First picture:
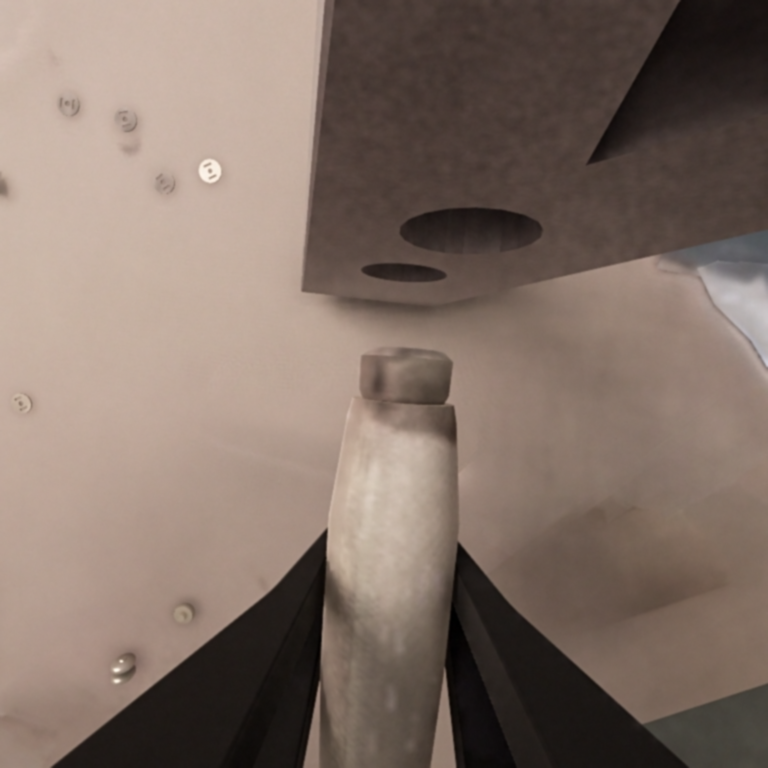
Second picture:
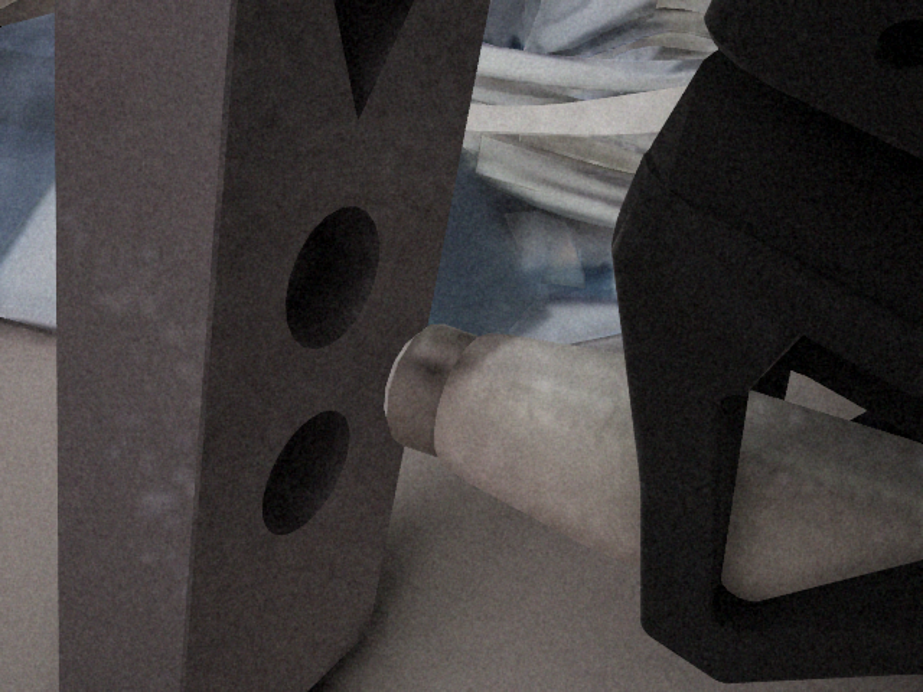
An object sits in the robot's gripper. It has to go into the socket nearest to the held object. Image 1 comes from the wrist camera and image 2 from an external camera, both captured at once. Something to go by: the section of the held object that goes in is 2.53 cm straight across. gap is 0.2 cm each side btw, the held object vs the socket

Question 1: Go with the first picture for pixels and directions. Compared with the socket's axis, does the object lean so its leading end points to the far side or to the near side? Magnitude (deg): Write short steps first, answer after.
If it were straight, the object would be seen about 91° from end-on
It's seen about 85° from end-on
Its back end leans 91 - 85 = 6° to the near side, so its leading end points to the far side
Answer: Far side, 6°

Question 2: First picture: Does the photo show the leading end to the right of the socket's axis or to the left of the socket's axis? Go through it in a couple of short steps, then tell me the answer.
Leading end at [406, 351], socket at [467, 235]
Gap along the axis ≈ 25.5 mm
Pushed straight in, it lands at [416, 241]
Its miss has a component of 51.1 px left
Scale that way ≈ 4.54 px/mm
Offset = 51.1 / 4.54 = 11.3 mm
Answer: Left

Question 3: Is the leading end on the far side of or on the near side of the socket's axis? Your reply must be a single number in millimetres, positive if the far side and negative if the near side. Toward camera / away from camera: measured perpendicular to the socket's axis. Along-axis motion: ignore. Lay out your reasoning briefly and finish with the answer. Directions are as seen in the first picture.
The first picture: leading end at [406, 351], socket at [467, 235]
The second picture: leading end at [413, 381], socket at [335, 279]
Let g be the gap along the axis, d the offset away from the first picture's camera, and s the offset to the right in the first picture
s ≈ -11.3 mm
In the first picture it looks 25.6 mm out along the axis: 0.95 g + 0.3 d + 0.02 s = 25.6
In the second picture it looks 11.8 mm across the axis (down is positive): 0.69 d - 0.72 s = 11.8
Solving: g = 25.5 mm, d = 5.3 mm
Answer: 5.3

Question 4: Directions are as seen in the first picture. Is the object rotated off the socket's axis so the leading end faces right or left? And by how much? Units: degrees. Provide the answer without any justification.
Left, 1°

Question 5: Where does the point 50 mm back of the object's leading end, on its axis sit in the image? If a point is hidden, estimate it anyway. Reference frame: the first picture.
[390, 556]

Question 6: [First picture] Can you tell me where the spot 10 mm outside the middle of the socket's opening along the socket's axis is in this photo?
[463, 283]

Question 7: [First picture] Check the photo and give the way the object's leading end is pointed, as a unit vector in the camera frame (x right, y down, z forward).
[0.08, -1.00, -0.02]

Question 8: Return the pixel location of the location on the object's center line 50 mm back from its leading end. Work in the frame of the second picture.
[687, 475]

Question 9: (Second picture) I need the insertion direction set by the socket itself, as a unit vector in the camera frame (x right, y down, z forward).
[-0.86, -0.35, 0.38]

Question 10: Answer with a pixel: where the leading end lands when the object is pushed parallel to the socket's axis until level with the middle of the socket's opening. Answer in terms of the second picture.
[302, 332]
